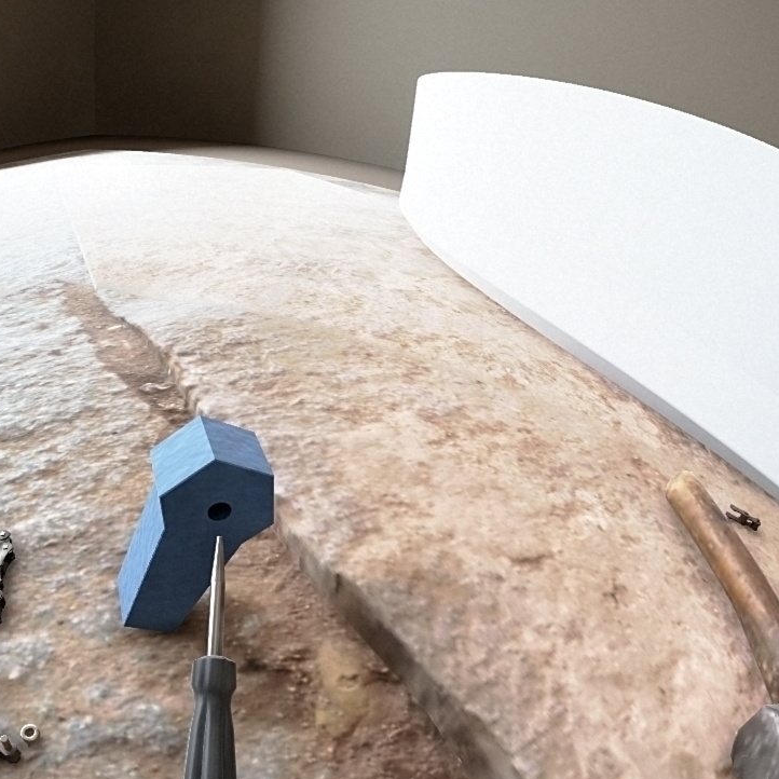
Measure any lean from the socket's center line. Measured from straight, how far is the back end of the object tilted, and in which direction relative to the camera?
15°, away from the camera
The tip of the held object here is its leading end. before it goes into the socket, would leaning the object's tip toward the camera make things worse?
yes
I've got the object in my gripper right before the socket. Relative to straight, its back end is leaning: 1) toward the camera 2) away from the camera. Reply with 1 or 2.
2
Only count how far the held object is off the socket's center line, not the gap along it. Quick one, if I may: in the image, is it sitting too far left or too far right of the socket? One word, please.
left
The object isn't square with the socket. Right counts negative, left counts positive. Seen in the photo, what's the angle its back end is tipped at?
17°
